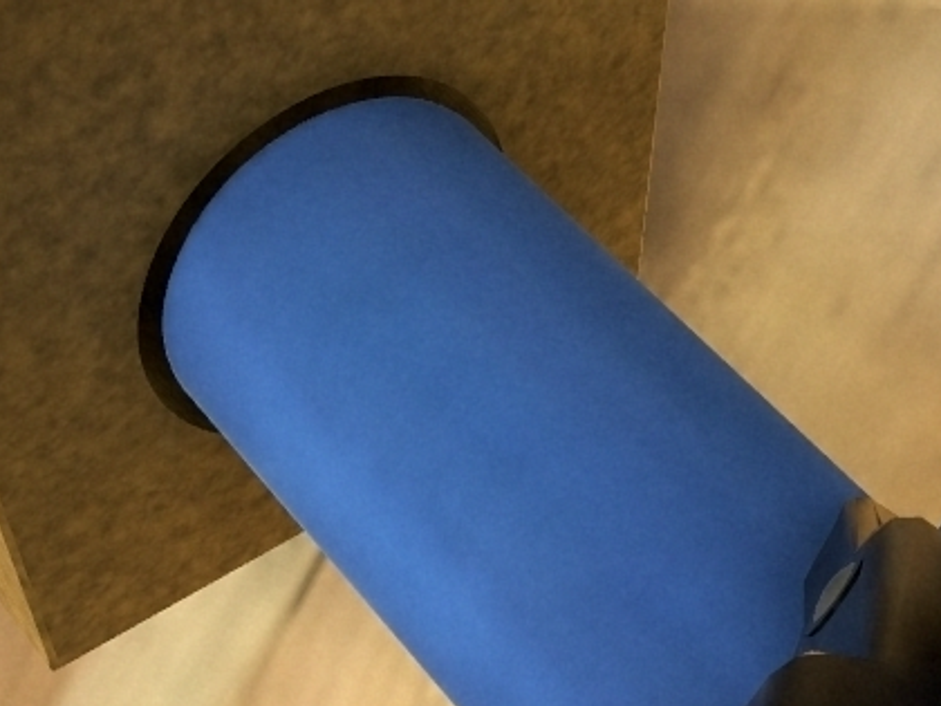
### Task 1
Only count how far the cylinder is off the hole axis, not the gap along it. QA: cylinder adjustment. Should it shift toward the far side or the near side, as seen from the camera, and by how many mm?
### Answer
Far side, 3.8 mm
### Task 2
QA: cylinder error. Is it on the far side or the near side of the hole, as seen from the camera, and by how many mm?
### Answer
Near side, 3.8 mm
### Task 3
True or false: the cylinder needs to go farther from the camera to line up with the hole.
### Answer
True
